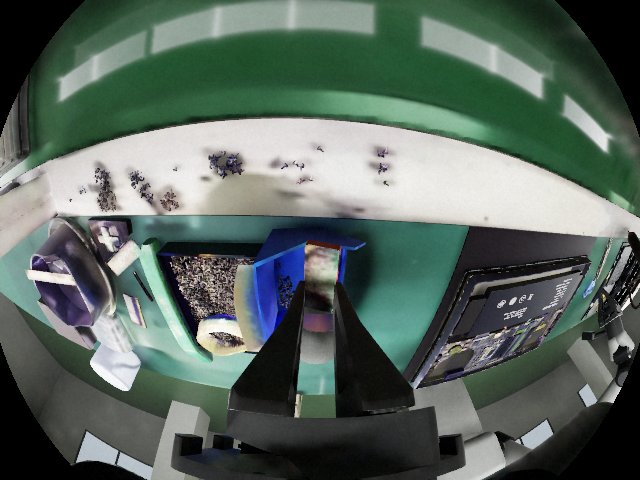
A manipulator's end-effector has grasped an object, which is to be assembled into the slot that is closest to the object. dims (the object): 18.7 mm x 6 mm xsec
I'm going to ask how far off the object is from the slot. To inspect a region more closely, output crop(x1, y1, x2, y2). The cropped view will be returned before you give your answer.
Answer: crop(270, 200, 390, 320)
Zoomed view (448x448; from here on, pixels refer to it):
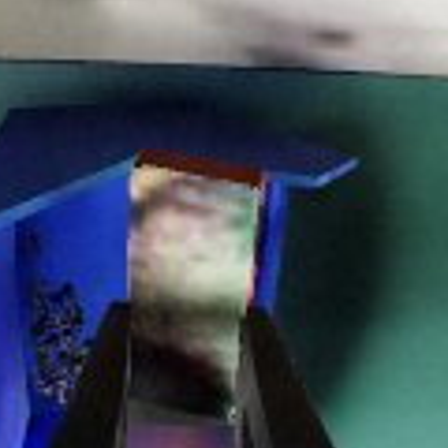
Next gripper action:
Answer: Twist the object 18 degrees counterclockwise, as seen from its rear end. Then slide it straight in.
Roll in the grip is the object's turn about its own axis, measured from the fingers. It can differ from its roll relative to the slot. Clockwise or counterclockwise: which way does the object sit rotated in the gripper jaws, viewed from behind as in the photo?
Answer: Clockwise
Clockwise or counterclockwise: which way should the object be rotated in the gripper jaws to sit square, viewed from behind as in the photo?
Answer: Counterclockwise
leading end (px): (182, 401)
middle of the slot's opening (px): (181, 410)
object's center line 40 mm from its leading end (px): (195, 208)
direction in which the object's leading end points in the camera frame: [-0.05, 0.87, 0.49]
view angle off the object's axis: 44 degrees
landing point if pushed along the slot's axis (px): (181, 409)
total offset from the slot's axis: 0.3 mm
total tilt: 2 degrees
